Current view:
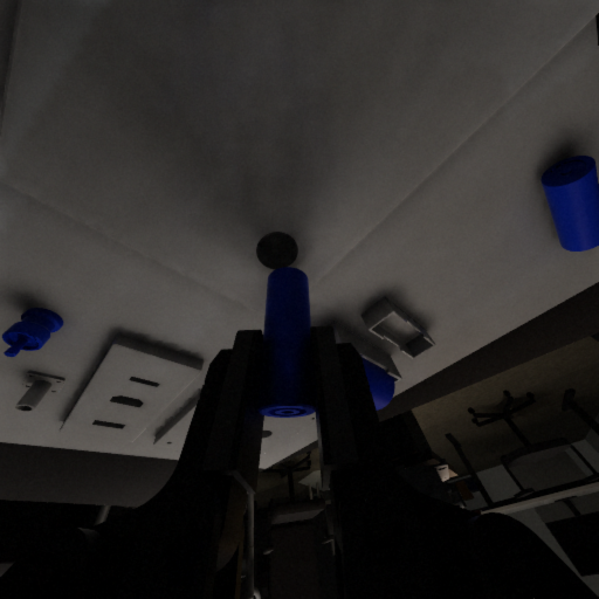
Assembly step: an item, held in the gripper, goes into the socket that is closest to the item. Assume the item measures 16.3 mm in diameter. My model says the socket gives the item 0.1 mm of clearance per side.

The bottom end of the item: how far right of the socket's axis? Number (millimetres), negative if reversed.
2.4
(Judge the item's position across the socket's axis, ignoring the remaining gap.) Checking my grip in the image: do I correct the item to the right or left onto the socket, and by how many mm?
Left, 2.4 mm
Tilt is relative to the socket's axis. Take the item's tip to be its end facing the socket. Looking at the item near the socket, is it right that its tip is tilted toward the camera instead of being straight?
Yes
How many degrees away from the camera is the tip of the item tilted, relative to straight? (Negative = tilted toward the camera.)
-13°
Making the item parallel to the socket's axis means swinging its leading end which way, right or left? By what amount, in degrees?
left, 8°
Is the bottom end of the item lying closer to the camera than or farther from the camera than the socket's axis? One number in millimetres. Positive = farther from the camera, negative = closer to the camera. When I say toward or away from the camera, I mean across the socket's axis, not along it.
8.5
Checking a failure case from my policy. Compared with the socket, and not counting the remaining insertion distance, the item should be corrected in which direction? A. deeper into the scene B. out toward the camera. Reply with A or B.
B
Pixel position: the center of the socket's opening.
(277, 251)
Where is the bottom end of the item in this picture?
(287, 280)
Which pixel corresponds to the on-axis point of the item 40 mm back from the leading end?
(287, 380)
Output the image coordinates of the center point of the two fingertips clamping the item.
(287, 363)
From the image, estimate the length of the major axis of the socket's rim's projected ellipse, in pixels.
41 px
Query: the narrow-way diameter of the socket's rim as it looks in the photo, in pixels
37 px
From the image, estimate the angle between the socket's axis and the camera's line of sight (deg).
28°
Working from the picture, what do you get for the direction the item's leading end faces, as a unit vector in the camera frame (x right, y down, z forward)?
[-0.03, -0.80, 0.60]
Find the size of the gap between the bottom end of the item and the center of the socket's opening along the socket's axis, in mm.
9.2 mm
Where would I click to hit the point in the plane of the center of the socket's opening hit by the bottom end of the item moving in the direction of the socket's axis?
(285, 268)
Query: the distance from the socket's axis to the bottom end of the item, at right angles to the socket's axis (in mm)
8.8 mm
